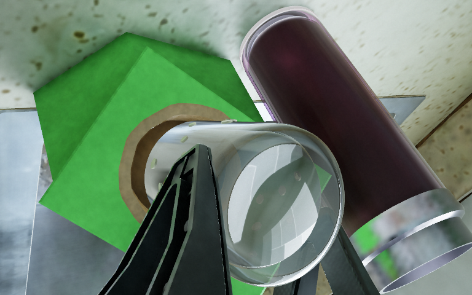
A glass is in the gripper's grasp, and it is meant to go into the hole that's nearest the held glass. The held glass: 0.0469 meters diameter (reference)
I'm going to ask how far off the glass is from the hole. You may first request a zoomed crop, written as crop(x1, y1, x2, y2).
crop(80, 50, 310, 280)
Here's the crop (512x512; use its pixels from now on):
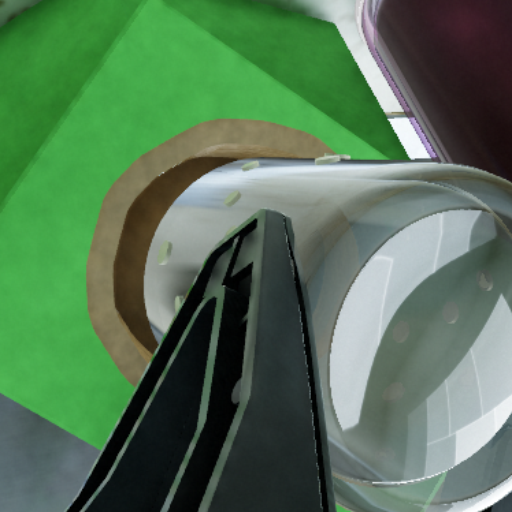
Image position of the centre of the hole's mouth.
[245, 272]
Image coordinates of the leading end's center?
[259, 277]
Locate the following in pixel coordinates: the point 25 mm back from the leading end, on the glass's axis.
[321, 301]
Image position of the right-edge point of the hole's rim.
[370, 271]
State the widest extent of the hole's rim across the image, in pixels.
261
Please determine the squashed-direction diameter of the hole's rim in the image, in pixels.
253
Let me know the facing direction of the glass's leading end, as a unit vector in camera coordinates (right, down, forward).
[-0.47, -0.10, 0.88]
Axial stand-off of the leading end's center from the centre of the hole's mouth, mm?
Unclear when looking along the axis: probably 0 to 20 mm. A side view would settle it.
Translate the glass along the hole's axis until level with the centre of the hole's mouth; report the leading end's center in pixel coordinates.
[245, 272]
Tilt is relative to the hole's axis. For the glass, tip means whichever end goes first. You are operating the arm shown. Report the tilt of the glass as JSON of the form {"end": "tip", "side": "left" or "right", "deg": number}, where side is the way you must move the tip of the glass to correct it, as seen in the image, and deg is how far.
{"end": "tip", "side": "right", "deg": 13}
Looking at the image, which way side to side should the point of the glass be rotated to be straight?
Right
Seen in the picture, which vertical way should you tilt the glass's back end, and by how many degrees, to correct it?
Up, 6°
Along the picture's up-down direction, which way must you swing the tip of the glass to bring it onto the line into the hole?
Downward
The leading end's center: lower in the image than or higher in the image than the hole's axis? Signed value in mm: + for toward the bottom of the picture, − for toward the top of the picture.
0.0
